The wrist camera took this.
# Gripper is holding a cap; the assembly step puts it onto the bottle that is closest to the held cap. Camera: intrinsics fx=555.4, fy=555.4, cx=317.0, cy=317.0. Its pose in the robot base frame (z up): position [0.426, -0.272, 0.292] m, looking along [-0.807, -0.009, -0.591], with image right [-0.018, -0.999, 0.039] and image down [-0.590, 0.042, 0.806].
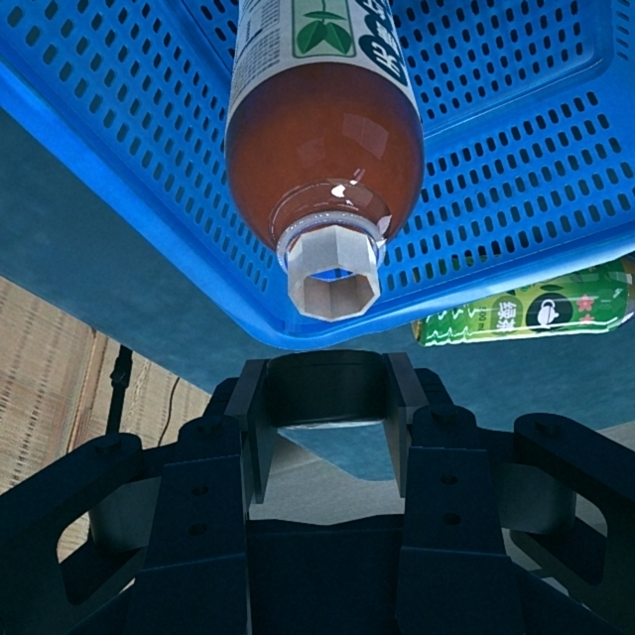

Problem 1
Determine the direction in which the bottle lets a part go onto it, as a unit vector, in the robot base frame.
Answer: [0.00, 0.00, -1.00]
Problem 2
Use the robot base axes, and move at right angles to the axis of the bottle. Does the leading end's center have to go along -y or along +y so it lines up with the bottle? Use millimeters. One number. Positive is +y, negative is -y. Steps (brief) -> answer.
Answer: Move right ≈ 3.6 mm, along [0.04, -1.00, 0.00]
Move farther from the camera ≈ -4.9 mm, along [-1.00, -0.04, 0.00]
y: 3.6 × -1.0 + -4.9 × -0.04 = -3.4 mm
So: -3.4
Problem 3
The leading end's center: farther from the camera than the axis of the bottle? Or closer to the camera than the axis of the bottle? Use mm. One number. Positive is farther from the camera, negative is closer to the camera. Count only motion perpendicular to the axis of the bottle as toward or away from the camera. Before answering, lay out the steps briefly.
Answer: Leading end at [325, 359], bottle at [334, 295]
Gap along the axis ≈ 17.6 mm
Pushed straight on, it lands at [322, 306]
Its miss has a component of 10.8 px farther from the camera
Scale that way ≈ 2.21 px/mm
Offset = 10.8 / 2.21 = 4.9 mm
So: 4.9
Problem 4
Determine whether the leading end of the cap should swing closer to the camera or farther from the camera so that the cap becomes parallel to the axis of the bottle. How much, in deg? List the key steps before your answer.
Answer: If it were straight, the cap would be seen about 58° from end-on
It's seen about 81° from end-on
Its rear end leans 81 - 58 = 23° farther from the camera, so its leading end points closer to the camera
So: 23° farther
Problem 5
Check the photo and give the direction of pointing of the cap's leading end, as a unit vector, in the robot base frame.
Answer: [0.38, 0.01, -0.93]
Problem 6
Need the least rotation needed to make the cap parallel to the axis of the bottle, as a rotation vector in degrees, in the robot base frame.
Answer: [-1, 22, 0]
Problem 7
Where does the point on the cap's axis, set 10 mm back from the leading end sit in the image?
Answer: [327, 398]
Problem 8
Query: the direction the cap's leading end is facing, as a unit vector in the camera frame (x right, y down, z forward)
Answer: [-0.05, -0.97, 0.24]
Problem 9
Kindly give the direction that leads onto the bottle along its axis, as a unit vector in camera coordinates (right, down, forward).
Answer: [-0.04, -0.81, 0.59]
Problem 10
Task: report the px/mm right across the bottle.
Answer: 3.6
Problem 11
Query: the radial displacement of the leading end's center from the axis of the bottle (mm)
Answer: 6.1
